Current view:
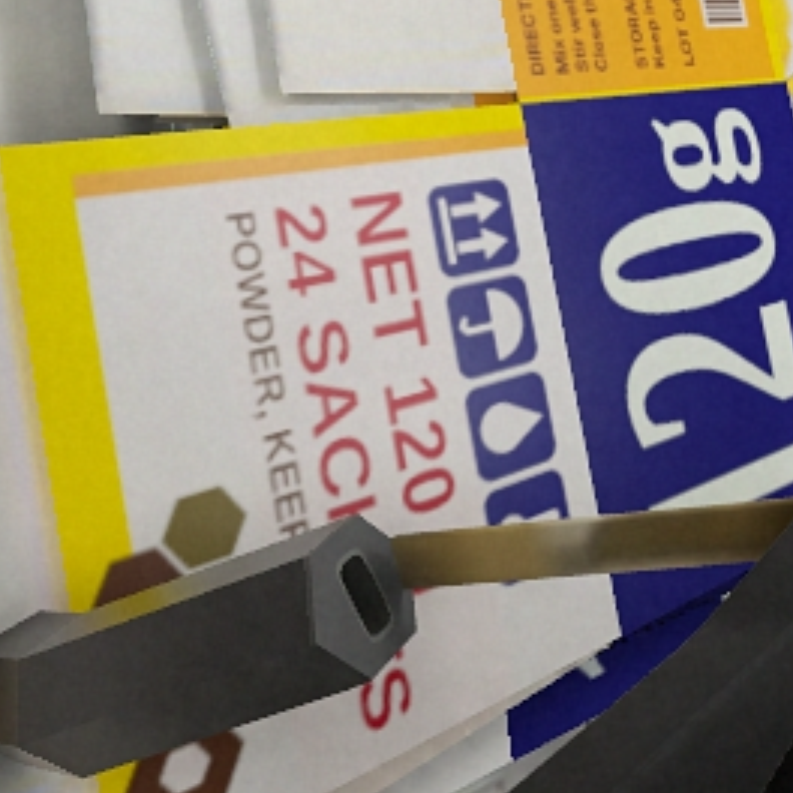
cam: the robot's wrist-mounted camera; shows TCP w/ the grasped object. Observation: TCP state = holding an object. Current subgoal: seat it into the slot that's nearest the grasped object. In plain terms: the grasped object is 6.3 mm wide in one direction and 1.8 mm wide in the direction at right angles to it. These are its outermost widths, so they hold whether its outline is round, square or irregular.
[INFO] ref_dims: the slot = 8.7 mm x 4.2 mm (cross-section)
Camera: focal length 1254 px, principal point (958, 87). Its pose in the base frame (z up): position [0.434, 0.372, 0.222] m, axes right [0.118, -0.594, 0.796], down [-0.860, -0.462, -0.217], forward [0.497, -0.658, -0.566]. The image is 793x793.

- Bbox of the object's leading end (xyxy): [389, 531, 414, 592]

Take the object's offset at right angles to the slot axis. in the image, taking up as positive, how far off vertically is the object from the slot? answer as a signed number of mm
+2.0 mm

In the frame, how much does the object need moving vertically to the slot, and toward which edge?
2.0 mm, toward the bottom edge

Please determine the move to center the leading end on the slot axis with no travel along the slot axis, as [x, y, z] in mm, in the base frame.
[-3.2, 2.2, 1.8]

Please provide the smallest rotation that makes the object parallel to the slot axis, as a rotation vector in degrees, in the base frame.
[-4, 11, 4]
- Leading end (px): (401, 562)
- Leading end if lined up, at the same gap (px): (382, 588)
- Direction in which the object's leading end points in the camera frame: [-0.96, 0.16, 0.24]

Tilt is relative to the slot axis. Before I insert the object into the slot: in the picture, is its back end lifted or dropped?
Dropped

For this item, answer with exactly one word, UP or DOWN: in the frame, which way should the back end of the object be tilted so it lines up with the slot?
UP
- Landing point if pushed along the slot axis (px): (384, 568)

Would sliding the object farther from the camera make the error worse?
Yes

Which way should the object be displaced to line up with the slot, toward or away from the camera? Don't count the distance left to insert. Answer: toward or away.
toward

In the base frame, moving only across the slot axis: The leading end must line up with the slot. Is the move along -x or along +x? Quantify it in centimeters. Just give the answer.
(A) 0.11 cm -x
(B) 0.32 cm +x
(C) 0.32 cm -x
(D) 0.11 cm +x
C
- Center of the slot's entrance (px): (365, 594)

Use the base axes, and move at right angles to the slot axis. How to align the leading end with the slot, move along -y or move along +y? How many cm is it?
0.22 cm +y
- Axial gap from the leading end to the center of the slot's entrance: 0.23 cm
